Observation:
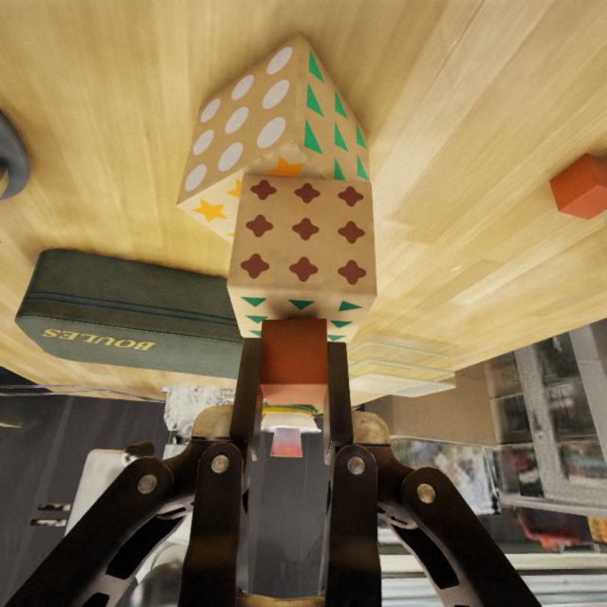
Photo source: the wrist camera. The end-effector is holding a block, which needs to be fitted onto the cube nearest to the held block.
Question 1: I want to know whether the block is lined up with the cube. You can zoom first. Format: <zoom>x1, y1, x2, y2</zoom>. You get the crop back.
<zoom>140, 160, 410, 430</zoom>
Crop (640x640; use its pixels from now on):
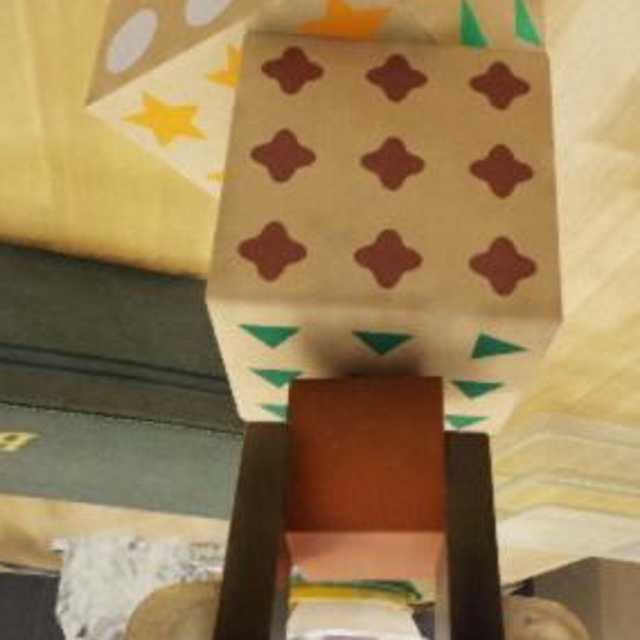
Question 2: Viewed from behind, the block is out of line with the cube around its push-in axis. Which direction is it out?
Counterclockwise
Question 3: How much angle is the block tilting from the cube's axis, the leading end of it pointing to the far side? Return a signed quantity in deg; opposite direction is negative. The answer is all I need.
6
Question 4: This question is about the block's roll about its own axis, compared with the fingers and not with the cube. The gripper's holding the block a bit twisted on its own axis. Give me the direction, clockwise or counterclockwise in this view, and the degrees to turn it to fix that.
Clockwise, 6°
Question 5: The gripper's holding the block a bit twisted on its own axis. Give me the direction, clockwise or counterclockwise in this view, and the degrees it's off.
Counterclockwise, 6°
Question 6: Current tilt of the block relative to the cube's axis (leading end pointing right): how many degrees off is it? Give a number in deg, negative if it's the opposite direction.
-1
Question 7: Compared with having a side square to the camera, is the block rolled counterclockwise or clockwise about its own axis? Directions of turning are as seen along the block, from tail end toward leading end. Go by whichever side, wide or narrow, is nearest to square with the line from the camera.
counterclockwise
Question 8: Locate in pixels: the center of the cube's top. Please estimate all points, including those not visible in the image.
(376, 382)
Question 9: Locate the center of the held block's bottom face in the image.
(372, 411)
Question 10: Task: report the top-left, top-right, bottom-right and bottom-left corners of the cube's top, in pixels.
(203, 303), (564, 327), (499, 438), (239, 422)
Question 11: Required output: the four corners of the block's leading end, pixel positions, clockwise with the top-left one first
(288, 377), (443, 374), (445, 441), (312, 443)
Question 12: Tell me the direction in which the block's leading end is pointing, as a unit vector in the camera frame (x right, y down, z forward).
[0.02, -0.86, 0.51]
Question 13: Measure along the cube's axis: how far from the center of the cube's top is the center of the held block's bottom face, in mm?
6.0 mm
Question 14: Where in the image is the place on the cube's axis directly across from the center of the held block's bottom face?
(374, 414)
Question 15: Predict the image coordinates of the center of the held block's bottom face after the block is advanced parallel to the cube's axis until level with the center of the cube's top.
(374, 379)
